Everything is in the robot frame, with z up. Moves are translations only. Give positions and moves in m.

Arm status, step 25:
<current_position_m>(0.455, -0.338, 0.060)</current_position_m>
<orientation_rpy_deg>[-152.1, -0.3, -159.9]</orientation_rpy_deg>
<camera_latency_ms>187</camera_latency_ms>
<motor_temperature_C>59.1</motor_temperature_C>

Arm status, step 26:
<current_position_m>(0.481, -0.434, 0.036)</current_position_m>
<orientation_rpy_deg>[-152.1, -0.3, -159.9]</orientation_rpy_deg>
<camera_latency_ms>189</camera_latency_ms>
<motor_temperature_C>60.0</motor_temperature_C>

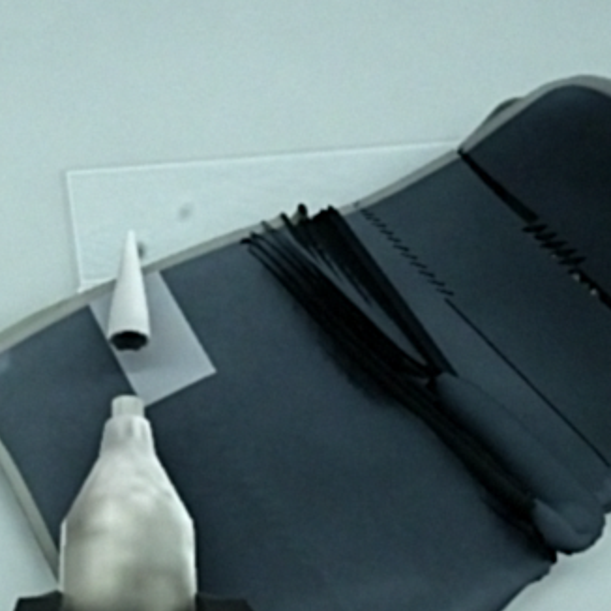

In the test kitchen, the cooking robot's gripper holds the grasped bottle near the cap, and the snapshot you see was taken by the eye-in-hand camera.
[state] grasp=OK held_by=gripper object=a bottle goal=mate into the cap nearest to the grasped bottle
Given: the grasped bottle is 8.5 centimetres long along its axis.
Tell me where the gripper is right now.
(0.481, -0.434, 0.036)

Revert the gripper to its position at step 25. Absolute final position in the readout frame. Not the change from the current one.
(0.455, -0.338, 0.060)

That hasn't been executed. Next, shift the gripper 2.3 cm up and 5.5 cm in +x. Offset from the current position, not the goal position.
(0.055, 0.000, 0.023)
